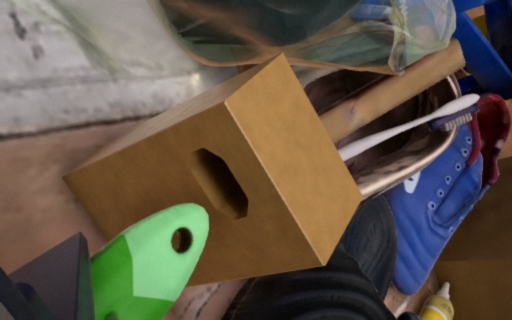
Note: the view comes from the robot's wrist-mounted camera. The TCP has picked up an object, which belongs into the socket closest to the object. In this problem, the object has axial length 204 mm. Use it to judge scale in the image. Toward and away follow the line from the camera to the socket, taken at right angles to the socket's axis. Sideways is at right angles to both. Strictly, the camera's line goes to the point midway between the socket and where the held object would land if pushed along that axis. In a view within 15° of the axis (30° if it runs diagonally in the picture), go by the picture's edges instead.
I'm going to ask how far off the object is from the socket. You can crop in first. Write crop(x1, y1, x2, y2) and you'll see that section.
crop(80, 50, 330, 300)
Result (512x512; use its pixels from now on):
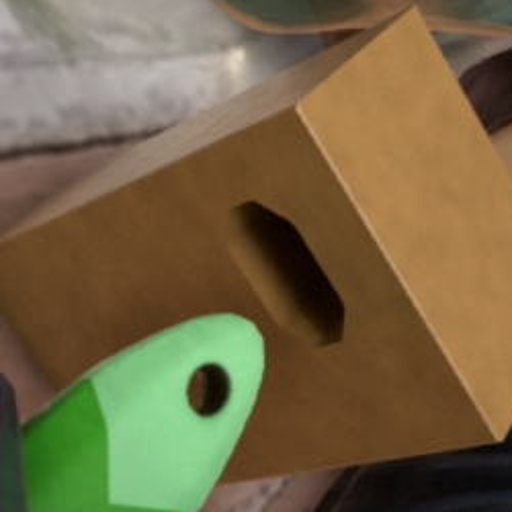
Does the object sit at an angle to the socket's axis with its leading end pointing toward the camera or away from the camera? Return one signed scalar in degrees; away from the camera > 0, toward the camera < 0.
-7
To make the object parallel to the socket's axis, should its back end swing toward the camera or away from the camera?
toward
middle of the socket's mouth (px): [284, 276]
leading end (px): [250, 329]
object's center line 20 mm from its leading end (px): [171, 411]
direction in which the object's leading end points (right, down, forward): [0.52, -0.55, 0.65]
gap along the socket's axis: 14 mm
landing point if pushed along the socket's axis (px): [293, 282]
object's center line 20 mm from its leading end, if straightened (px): [178, 406]
